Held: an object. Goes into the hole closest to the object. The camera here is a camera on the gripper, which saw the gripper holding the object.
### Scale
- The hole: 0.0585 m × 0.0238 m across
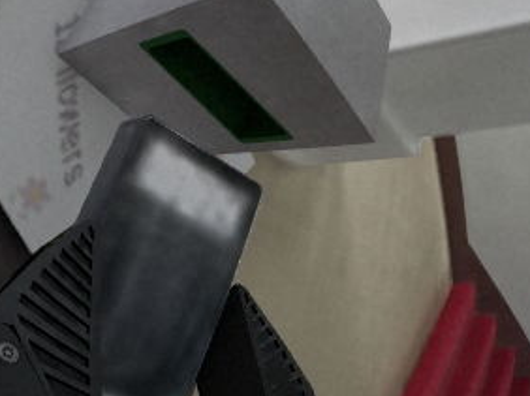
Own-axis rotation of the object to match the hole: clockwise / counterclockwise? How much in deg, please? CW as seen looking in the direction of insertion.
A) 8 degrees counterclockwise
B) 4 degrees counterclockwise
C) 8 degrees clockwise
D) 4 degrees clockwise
C
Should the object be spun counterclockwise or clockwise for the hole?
Clockwise
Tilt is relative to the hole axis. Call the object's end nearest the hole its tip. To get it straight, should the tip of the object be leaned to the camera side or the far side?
Lean it 4° to the far side.
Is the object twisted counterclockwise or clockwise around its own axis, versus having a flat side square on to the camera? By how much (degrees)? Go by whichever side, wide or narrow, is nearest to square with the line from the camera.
clockwise, 33 degrees
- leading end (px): (196, 153)
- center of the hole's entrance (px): (220, 93)
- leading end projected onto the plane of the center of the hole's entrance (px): (220, 94)
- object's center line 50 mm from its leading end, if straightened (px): (140, 290)
